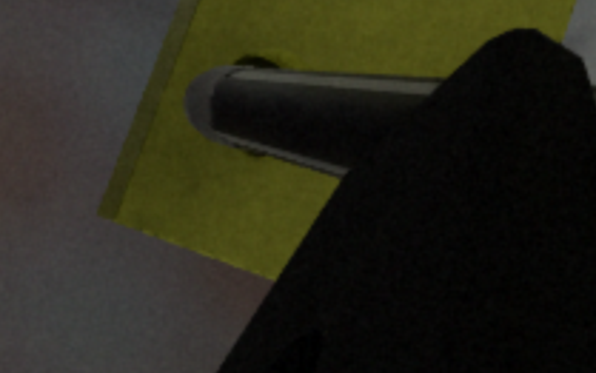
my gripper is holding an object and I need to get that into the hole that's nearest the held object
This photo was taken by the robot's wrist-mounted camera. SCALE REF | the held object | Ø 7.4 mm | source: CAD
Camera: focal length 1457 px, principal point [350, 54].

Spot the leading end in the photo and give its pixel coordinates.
[215, 102]

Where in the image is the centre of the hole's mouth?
[271, 104]

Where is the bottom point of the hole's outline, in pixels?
[271, 160]

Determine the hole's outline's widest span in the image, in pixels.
112 px

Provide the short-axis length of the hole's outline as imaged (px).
108 px

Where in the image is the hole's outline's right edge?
[326, 104]

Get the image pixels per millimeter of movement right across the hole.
9.1

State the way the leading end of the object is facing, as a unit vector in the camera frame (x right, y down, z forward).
[-0.28, 0.00, 0.96]

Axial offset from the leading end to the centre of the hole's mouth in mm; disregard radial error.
Unclear from nearly end-on: roughly 7 to 24 mm. A look from the side would help.

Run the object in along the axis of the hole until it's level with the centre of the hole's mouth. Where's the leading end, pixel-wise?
[193, 105]

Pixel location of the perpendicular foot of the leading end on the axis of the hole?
[299, 101]

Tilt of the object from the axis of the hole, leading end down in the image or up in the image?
Up

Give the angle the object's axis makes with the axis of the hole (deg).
3.5°
